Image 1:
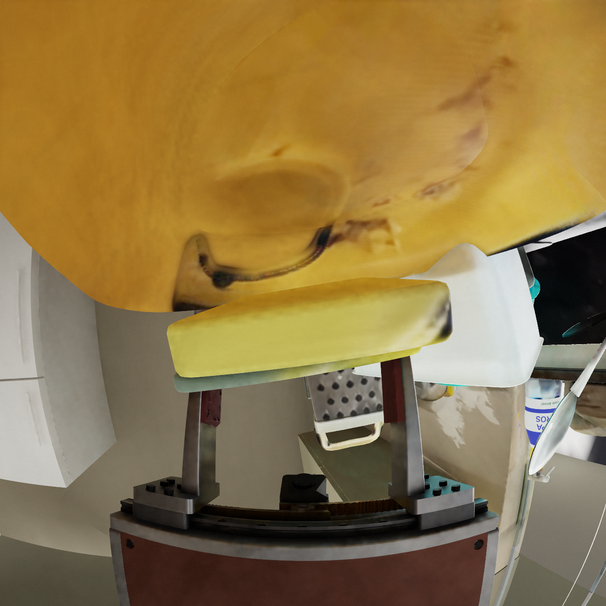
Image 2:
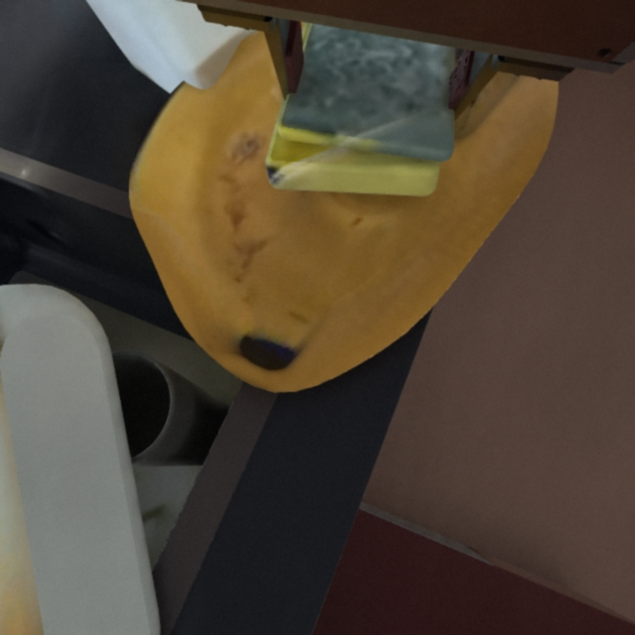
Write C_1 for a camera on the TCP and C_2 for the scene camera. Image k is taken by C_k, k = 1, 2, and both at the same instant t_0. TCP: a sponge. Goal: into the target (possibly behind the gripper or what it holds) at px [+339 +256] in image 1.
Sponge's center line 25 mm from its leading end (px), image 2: (364, 69)
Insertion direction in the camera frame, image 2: [0.09, 0.32, 0.94]
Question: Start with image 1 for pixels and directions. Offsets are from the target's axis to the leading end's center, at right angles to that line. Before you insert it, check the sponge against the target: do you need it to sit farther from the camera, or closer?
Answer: Closer
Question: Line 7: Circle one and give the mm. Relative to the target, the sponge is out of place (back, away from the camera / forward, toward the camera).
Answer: Back, away from the camera, 14.4 mm
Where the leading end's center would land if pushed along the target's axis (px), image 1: (300, 269)
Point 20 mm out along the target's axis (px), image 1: (347, 305)
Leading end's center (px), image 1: (304, 291)
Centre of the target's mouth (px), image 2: (331, 146)
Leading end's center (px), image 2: (363, 112)
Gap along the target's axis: 10.1 mm
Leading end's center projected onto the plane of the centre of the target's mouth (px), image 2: (363, 126)
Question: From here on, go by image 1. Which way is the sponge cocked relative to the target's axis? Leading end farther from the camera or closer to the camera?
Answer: Closer
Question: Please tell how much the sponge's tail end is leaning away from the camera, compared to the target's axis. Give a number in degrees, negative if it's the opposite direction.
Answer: +10
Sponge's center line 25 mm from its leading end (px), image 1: (312, 344)
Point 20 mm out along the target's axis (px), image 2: (329, 120)
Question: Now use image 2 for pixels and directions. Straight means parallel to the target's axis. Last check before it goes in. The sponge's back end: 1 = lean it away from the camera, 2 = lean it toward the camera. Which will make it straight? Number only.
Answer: 2
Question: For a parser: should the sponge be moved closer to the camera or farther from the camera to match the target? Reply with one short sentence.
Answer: It should be moved closer to the camera.
